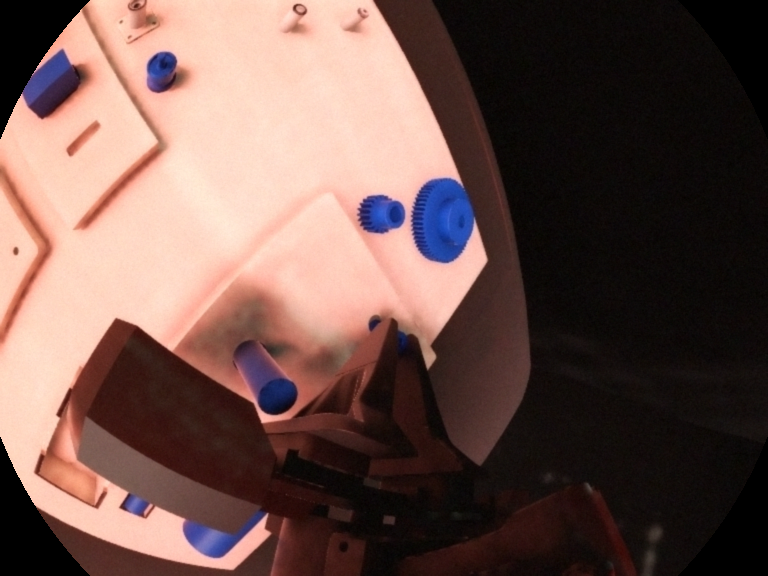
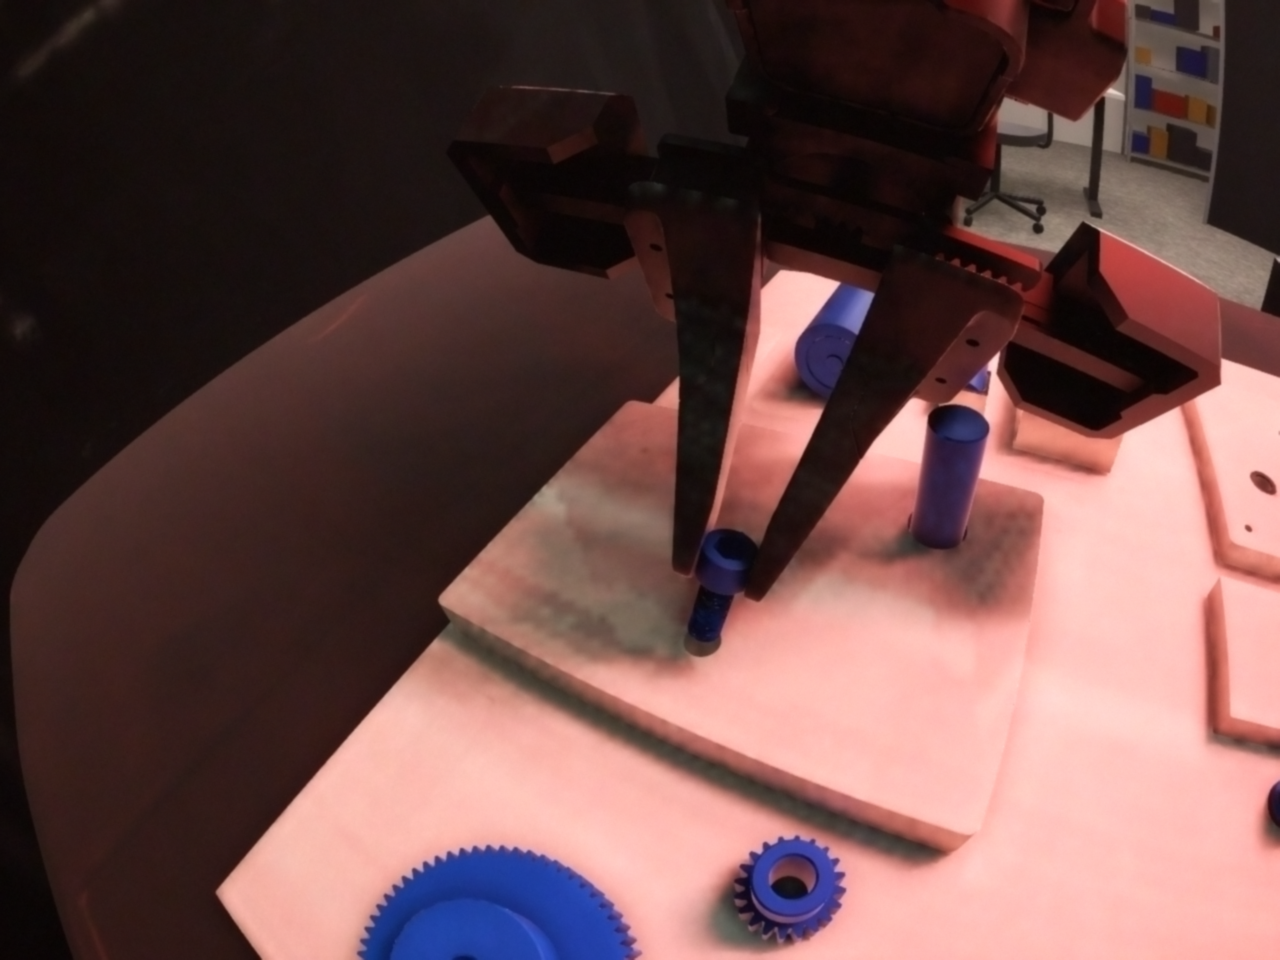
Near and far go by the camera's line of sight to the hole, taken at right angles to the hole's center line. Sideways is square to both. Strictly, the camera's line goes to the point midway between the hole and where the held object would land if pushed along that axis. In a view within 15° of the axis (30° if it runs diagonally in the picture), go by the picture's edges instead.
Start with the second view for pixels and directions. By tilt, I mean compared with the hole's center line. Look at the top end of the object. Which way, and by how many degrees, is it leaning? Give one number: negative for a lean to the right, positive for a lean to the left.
-18°
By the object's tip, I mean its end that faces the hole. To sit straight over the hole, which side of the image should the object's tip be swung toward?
Right
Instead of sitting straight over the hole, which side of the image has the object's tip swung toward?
Left
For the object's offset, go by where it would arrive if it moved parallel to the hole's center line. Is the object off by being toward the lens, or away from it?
Away from the lens, 1.7 mm.
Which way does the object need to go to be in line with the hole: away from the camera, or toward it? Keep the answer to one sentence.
It needs to go toward the camera.
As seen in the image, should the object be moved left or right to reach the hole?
Left
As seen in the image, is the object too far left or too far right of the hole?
Too far right
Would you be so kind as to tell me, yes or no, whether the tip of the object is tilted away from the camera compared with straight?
No
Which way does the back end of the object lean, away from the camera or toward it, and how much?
Away from the camera, 2 degrees.
